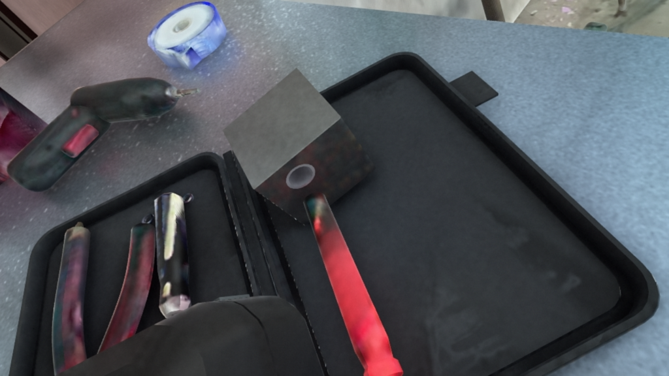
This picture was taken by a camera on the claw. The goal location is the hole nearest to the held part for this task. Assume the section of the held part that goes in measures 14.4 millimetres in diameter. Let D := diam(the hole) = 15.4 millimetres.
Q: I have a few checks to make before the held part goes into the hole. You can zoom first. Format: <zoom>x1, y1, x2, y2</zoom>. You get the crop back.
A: <zoom>260, 150, 430, 320</zoom>
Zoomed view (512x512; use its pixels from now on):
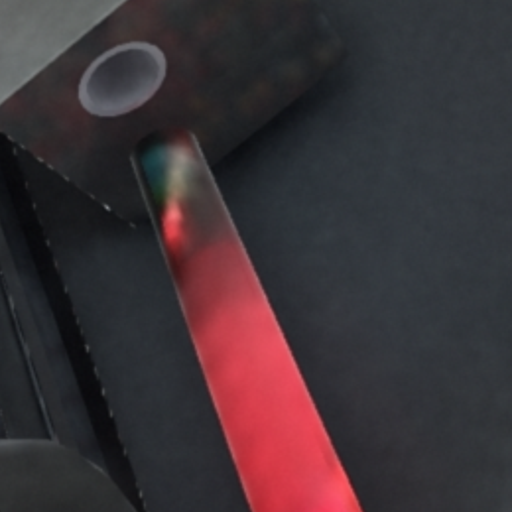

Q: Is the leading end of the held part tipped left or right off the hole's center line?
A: right

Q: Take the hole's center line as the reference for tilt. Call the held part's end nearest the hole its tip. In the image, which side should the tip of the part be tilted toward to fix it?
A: Left

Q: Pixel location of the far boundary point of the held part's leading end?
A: [174, 167]

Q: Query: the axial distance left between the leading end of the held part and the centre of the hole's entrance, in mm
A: 13 mm

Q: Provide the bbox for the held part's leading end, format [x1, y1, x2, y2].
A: [130, 127, 195, 172]

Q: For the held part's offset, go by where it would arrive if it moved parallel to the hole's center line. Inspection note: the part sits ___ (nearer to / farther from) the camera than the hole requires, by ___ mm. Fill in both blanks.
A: Farther from, 8 mm

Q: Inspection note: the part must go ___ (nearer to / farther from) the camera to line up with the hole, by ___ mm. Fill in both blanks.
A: Nearer to, 8 mm

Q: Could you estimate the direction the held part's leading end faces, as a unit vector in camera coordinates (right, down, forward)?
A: [-0.33, -0.73, 0.60]

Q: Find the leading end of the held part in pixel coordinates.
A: [163, 150]

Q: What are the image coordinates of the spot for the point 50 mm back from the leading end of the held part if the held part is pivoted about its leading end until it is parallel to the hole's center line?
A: [296, 353]

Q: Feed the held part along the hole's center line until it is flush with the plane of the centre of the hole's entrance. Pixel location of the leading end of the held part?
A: [133, 104]

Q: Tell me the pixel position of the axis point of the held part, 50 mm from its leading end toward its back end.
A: [253, 377]

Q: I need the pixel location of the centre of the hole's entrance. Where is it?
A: [123, 80]

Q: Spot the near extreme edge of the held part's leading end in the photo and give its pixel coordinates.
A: [151, 132]
